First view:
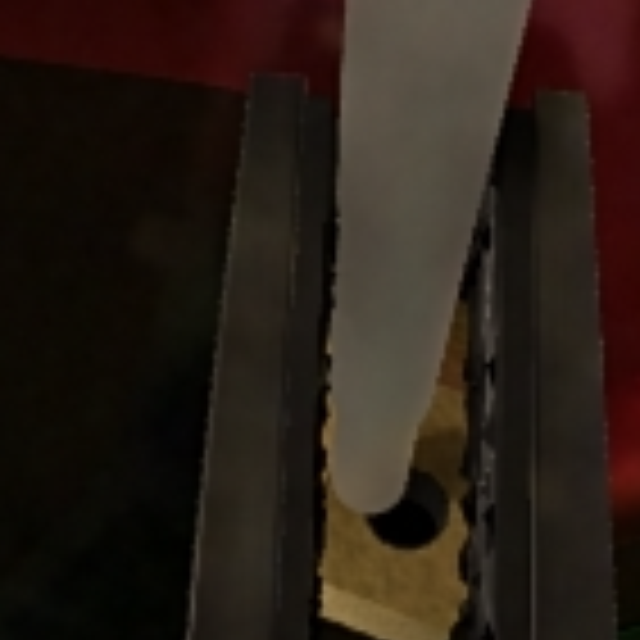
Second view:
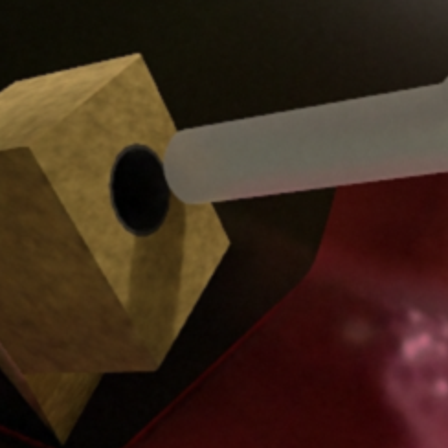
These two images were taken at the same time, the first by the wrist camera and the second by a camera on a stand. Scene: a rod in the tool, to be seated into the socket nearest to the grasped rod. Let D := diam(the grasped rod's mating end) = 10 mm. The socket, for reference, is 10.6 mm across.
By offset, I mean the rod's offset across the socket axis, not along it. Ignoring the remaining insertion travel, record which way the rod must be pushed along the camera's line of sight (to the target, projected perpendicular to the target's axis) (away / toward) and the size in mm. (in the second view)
Toward, 5.9 mm
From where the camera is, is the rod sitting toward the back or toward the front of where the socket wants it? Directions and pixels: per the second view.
back
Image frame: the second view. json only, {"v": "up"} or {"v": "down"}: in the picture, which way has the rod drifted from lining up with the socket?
{"v": "up"}
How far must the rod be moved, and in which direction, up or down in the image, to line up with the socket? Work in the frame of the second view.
2.0 mm down
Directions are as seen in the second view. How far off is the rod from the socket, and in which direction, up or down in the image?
2.0 mm up
